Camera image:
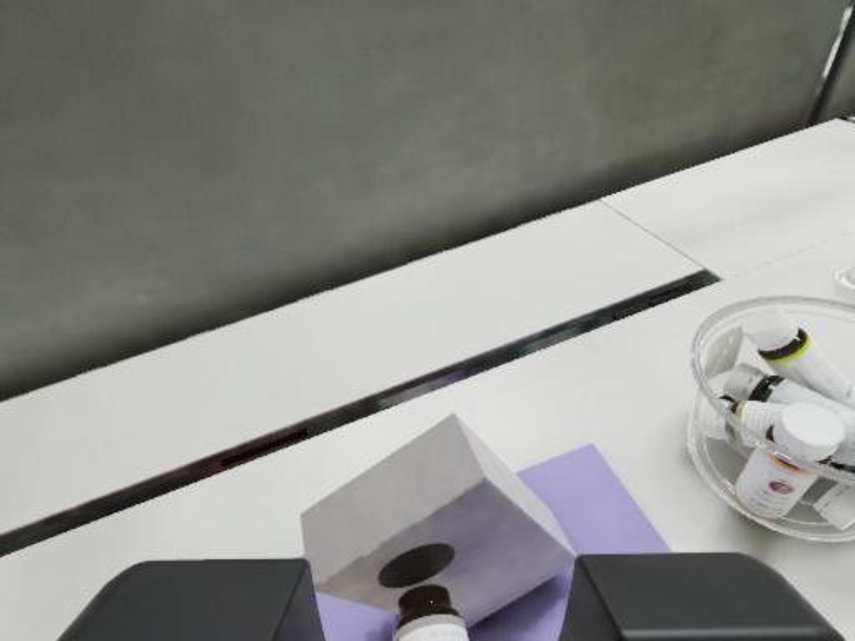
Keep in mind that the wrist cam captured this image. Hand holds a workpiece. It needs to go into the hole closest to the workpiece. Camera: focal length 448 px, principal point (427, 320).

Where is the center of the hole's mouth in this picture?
(417, 566)
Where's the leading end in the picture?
(423, 599)
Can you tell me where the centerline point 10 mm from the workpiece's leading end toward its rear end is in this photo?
(428, 630)
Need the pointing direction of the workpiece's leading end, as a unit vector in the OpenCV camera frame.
[-0.18, -0.52, 0.83]
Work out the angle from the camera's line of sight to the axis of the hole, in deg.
68
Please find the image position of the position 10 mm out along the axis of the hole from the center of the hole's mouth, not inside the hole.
(426, 596)
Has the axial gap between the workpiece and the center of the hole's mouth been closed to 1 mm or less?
No
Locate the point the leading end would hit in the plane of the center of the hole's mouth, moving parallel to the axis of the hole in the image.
(416, 575)
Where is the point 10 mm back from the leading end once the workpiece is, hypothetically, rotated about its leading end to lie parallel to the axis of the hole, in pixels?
(433, 630)
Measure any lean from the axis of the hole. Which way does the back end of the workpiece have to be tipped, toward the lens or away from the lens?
Away from the lens
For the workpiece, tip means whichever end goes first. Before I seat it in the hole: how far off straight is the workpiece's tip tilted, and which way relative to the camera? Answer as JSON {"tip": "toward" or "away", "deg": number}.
{"tip": "away", "deg": 7}
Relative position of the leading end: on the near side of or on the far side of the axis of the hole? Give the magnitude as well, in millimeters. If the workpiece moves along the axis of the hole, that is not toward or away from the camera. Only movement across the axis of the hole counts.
7.4 mm to the far side
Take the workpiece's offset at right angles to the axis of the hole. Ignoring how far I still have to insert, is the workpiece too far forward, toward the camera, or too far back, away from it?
It's too far back.
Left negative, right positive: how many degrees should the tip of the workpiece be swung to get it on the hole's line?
-8°
